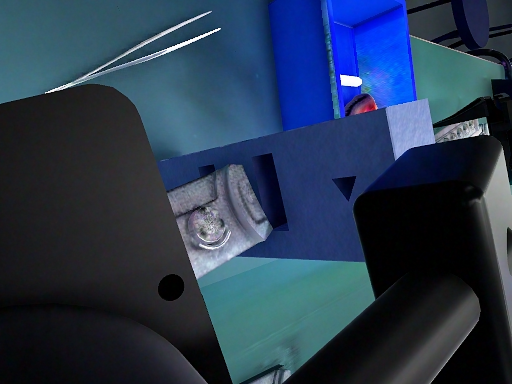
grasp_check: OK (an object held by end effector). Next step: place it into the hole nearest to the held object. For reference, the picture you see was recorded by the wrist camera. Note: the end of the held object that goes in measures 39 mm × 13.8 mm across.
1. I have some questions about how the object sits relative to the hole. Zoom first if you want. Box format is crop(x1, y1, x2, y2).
crop(160, 100, 330, 270)
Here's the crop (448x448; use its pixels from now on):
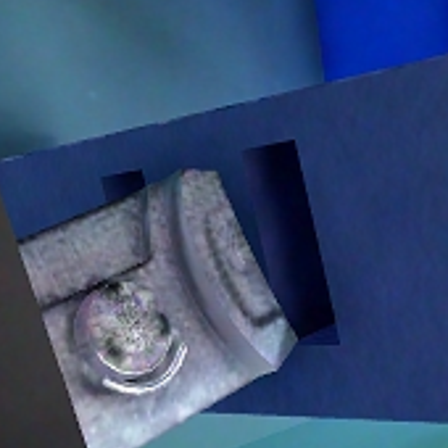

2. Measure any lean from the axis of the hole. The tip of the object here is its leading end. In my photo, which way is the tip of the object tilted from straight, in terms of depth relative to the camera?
Toward the camera

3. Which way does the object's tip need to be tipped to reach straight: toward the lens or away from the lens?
Away from the lens, by 5°.

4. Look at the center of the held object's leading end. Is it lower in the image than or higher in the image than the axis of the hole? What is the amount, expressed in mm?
higher, 0.1 mm

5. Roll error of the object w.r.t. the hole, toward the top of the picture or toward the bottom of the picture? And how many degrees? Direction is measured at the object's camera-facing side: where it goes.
up, 13 deg

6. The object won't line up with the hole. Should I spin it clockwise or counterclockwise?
Spin it 13° clockwise.

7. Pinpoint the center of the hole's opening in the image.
(289, 246)

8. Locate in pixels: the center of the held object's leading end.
(236, 265)

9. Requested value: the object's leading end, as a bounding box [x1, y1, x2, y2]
[170, 168, 294, 364]

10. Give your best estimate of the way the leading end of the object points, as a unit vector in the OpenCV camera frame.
[0.70, -0.34, 0.63]

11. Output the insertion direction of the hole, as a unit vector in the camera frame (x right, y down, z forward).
[0.68, -0.24, 0.70]

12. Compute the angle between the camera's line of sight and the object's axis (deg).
52 deg

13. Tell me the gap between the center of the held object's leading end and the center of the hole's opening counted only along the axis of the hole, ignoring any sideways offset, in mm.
14.7 mm

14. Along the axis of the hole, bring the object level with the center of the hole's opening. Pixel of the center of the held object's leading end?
(288, 245)
